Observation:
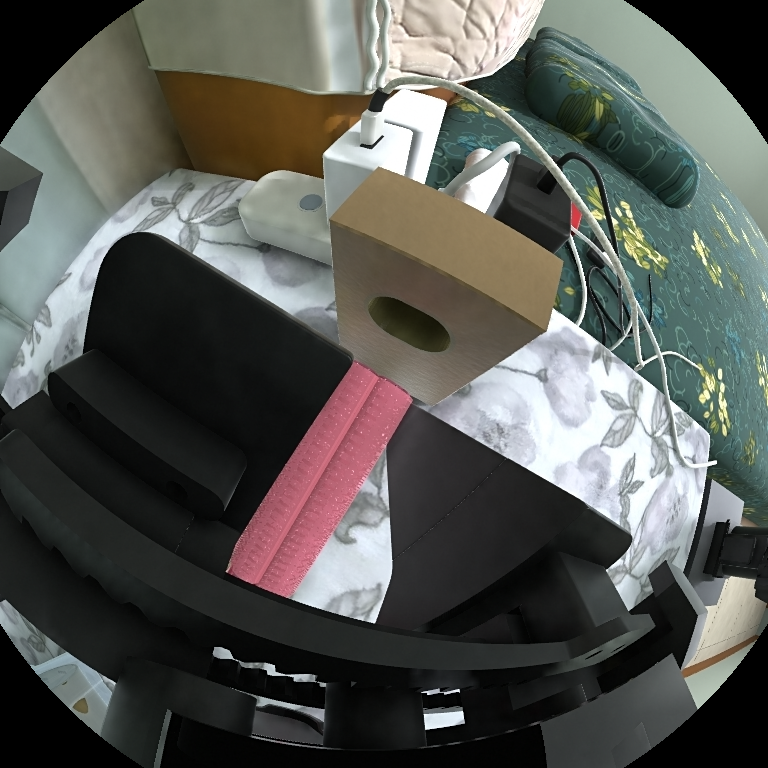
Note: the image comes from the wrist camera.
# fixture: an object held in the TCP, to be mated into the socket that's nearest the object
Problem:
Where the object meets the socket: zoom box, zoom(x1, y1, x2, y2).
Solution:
zoom(150, 230, 580, 660)
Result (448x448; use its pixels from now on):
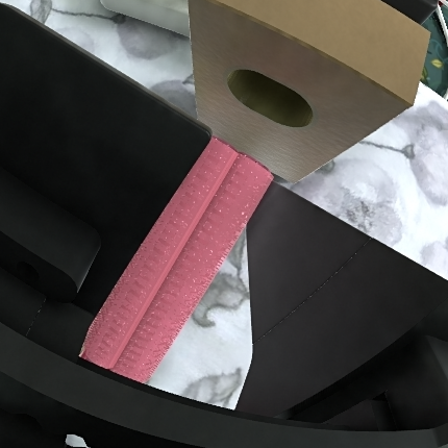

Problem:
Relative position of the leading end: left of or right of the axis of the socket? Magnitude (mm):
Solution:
left, 0.7 mm

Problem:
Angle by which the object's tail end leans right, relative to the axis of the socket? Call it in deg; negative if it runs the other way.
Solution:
-2

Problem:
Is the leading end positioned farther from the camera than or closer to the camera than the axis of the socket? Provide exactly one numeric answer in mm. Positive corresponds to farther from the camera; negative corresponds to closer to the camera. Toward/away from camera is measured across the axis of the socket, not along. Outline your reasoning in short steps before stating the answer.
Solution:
Leading end at (237, 153), socket at (269, 100)
Gap along the axis ≈ 17.4 mm
Pushed straight in, it lands at (261, 108)
Its miss has a component of 10.9 px farther from the camera
Scale that way ≈ 1.29 px/mm
Offset = 10.9 / 1.29 = 8.4 mm
So: 8.4

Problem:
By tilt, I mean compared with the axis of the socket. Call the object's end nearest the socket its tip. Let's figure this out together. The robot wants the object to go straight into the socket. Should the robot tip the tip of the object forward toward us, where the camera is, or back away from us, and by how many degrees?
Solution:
Back away from us, 8 degrees.

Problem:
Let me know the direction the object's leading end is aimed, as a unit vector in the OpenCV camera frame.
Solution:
[0.51, -0.86, 0.10]

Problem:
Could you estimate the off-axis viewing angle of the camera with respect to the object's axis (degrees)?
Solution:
84°

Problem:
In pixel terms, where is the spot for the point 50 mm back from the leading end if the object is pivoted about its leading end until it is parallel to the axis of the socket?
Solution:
(161, 294)
